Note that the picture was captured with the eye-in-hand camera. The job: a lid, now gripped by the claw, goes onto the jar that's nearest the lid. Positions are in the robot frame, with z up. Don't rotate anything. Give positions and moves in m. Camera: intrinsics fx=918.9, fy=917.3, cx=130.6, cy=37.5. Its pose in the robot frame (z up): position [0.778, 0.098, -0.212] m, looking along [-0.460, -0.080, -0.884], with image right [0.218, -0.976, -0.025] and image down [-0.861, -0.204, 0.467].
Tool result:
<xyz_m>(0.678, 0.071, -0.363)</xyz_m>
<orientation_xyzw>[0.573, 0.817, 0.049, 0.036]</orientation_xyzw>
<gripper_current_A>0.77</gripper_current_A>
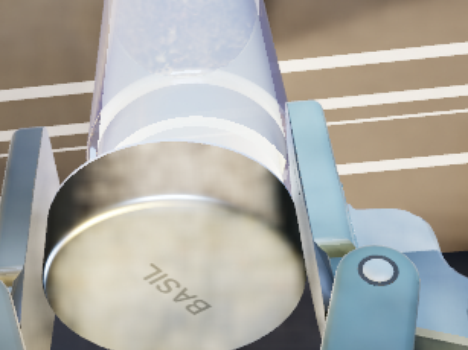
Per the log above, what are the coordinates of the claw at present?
(0.678, 0.071, -0.363)
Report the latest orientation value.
[0.573, 0.817, 0.049, 0.036]
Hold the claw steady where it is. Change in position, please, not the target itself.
(0.000, 0.000, 0.000)
